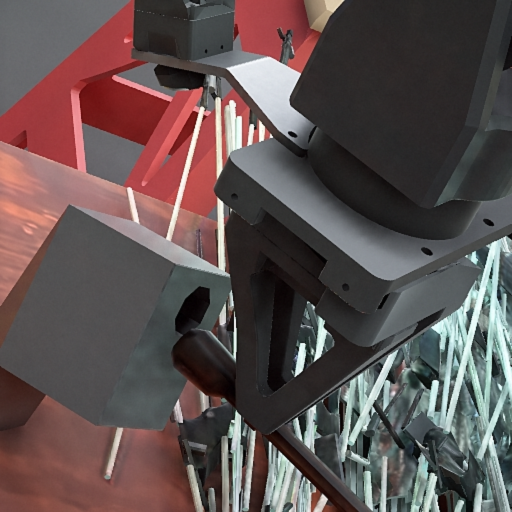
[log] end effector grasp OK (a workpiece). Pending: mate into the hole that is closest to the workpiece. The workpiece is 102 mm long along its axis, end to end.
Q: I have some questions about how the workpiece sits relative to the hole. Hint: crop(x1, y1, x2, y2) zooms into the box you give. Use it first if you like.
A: crop(40, 170, 350, 480)
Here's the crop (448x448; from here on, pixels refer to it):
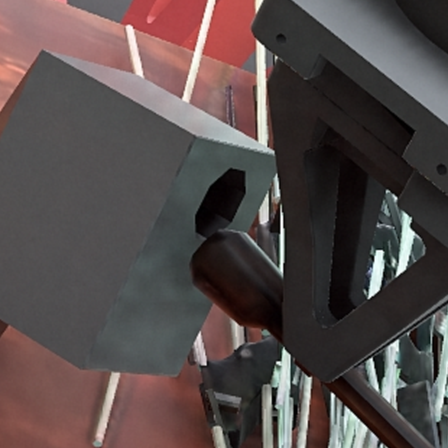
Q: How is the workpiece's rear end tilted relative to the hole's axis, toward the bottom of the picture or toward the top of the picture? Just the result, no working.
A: down
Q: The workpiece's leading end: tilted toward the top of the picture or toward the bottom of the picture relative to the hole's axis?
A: up
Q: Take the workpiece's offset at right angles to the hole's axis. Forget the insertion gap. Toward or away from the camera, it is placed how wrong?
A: Too much toward the camera
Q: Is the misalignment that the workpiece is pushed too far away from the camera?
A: No
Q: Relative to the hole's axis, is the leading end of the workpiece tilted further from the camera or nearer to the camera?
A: nearer
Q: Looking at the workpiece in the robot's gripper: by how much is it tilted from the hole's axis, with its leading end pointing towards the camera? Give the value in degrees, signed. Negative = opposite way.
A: 11
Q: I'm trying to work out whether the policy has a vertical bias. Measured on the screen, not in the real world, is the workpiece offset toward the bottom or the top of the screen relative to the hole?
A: Bottom
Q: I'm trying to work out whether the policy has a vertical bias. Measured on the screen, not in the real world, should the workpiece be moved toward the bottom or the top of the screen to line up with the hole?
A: Top
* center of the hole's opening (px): (220, 204)
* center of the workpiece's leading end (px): (207, 246)
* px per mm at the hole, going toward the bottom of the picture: 4.1
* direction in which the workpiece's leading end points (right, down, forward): [-0.70, -0.67, 0.27]
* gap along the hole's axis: 7 mm
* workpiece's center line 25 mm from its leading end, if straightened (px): (289, 294)
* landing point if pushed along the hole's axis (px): (184, 233)
